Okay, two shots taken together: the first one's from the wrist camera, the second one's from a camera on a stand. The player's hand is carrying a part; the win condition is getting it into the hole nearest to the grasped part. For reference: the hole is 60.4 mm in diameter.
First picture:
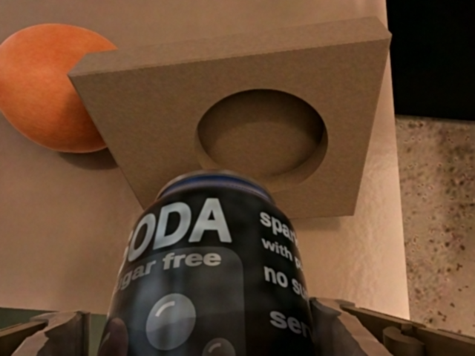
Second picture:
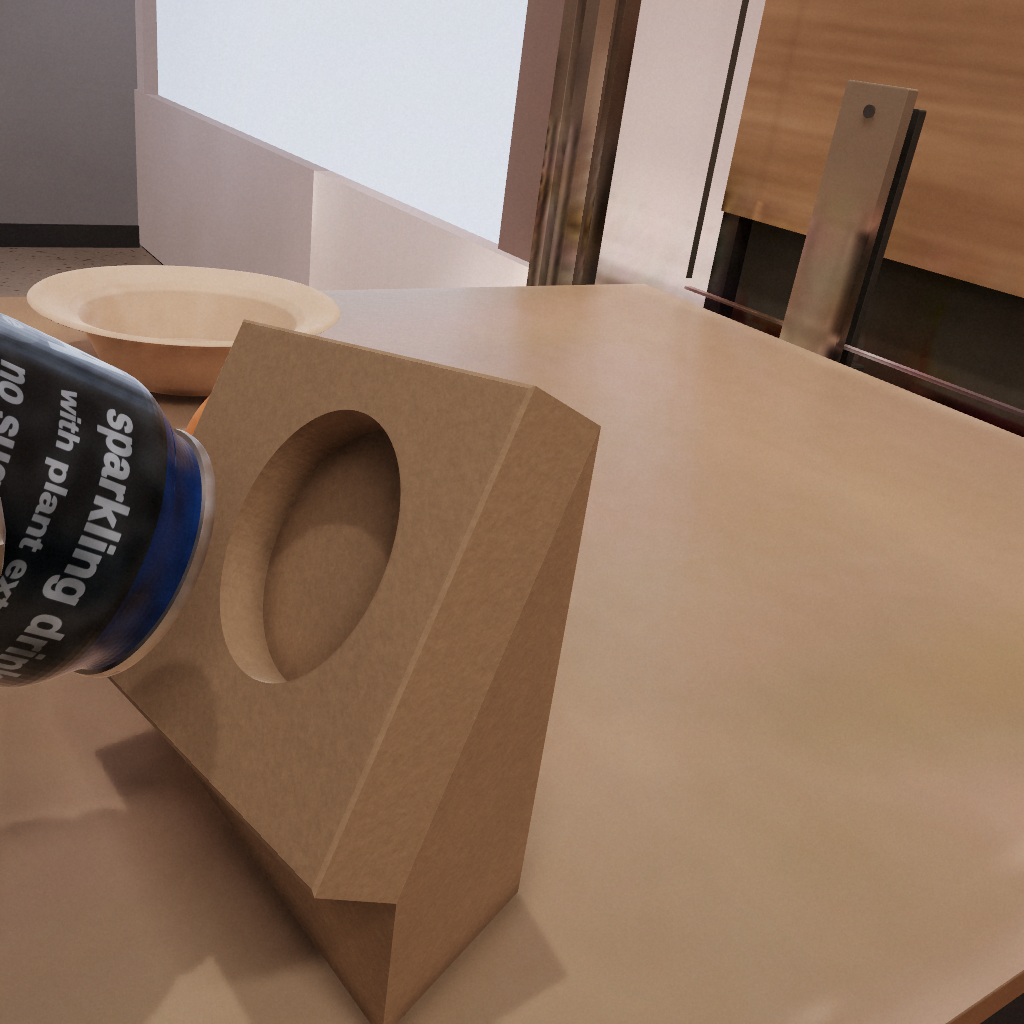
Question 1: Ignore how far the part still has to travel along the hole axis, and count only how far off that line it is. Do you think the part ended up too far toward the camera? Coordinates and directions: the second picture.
No
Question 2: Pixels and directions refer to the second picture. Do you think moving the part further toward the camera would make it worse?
No
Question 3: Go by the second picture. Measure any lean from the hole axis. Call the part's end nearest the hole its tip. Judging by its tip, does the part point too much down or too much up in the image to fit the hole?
down
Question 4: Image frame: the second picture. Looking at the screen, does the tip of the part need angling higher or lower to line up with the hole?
Higher
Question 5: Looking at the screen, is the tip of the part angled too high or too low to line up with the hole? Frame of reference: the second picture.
Too low
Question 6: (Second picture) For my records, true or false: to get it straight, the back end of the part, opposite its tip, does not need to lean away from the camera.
False
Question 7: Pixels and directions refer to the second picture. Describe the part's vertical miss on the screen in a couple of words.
Too far down
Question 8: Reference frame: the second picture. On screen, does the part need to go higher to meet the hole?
Yes
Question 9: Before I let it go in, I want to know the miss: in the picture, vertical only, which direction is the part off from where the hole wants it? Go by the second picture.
Down
